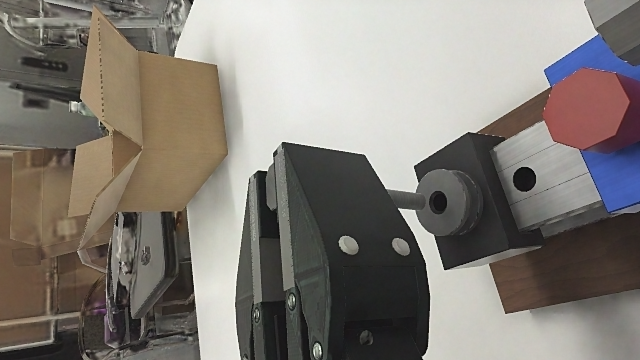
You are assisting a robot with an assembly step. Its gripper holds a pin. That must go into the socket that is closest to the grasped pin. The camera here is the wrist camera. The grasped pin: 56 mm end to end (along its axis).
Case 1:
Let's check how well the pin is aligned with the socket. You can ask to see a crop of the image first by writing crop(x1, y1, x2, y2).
crop(380, 160, 480, 260)
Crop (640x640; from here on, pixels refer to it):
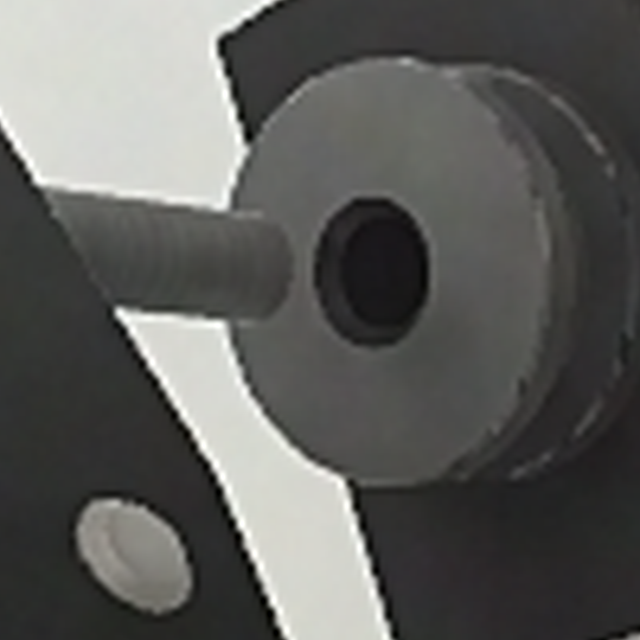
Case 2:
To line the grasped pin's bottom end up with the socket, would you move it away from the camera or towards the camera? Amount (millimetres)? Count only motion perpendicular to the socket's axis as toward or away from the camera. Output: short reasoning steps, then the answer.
Leading end at (266, 270), socket at (371, 272)
Gap along the axis ≈ 8.6 mm
Pushed straight in, it lands at (376, 271)
Its miss has a component of 4.8 px towards the camera
Scale that way ≈ 13.79 px/mm
Offset = 4.8 / 13.79 = 0.3 mm
=> Away, 0.3 mm
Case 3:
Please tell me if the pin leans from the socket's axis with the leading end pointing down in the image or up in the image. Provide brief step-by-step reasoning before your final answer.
Leading end at (266, 270)
10 mm back along its center line: (123, 253)
If it were straight, that would be at (131, 269)
The difference has a component of 16.4 px up in the image
At about 19.05 px/mm, that's 16.4 / 19.05 = 0.9 mm
Its back end leans asin(0.9 / 10) = 5° that way, so its leading end points down in the image
=> Down
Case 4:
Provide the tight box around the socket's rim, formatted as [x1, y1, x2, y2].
[322, 207, 422, 337]
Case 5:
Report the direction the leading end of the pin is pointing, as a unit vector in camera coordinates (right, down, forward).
[0.87, 0.12, 0.48]
